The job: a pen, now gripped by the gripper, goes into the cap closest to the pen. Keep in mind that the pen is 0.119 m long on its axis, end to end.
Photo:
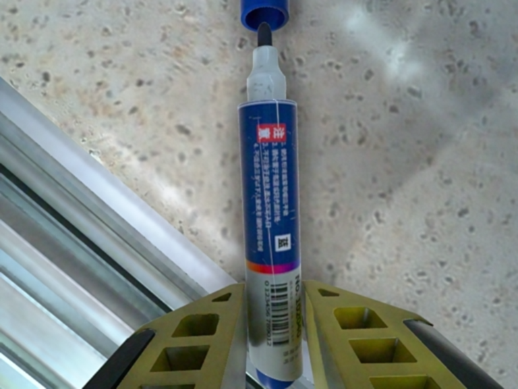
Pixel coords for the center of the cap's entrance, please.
x=264, y=19
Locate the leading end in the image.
x=264, y=22
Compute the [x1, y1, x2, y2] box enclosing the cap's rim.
[245, 7, 284, 30]
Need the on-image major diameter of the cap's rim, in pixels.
39
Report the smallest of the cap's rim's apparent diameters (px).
23
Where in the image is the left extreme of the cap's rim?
x=245, y=21
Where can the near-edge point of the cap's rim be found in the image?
x=264, y=7
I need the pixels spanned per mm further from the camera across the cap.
1.9
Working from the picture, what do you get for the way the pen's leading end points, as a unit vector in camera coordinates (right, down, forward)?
[-0.04, -0.99, -0.15]
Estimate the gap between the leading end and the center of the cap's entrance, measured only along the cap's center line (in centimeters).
0.4
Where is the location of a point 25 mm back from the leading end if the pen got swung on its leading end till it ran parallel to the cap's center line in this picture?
x=266, y=108
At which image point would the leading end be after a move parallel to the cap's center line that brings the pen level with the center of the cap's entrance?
x=263, y=9
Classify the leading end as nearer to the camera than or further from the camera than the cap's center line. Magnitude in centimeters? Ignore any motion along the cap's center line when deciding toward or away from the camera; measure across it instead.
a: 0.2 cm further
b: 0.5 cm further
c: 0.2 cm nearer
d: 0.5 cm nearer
d
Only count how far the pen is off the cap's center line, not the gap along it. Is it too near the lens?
Yes
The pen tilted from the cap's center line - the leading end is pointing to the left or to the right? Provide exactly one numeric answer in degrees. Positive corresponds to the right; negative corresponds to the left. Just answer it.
-1
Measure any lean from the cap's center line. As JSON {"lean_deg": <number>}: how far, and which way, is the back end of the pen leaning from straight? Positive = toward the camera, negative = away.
{"lean_deg": -3}
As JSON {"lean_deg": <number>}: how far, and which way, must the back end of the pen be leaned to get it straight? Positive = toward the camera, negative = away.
{"lean_deg": 3}
